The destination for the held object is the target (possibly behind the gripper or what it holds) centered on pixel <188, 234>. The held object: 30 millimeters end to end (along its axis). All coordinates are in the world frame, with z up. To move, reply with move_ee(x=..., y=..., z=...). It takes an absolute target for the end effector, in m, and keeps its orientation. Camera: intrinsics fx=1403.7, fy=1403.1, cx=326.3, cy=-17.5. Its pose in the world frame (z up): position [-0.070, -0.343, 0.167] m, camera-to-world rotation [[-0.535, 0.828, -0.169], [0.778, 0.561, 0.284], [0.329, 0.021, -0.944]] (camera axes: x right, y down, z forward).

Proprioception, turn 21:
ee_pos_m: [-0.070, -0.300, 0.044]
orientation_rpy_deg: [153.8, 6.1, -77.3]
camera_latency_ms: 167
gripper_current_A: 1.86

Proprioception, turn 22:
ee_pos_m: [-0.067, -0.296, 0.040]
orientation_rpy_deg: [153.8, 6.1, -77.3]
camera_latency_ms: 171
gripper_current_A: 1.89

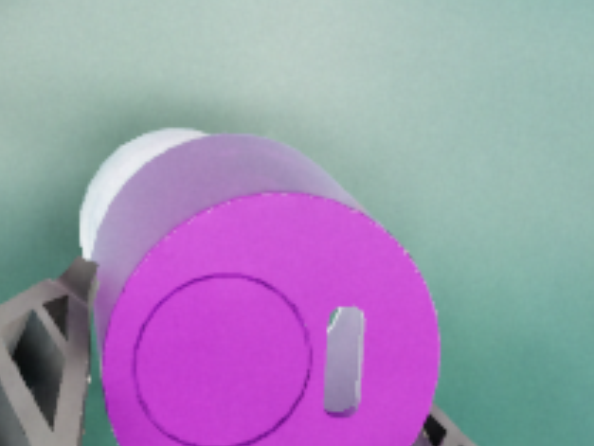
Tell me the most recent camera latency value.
171 ms

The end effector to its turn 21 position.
move_ee(x=-0.070, y=-0.300, z=0.044)

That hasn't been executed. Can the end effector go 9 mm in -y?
move_ee(x=-0.067, y=-0.305, z=0.040)

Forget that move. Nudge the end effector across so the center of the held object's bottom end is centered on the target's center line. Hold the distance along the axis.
move_ee(x=-0.067, y=-0.294, z=0.040)
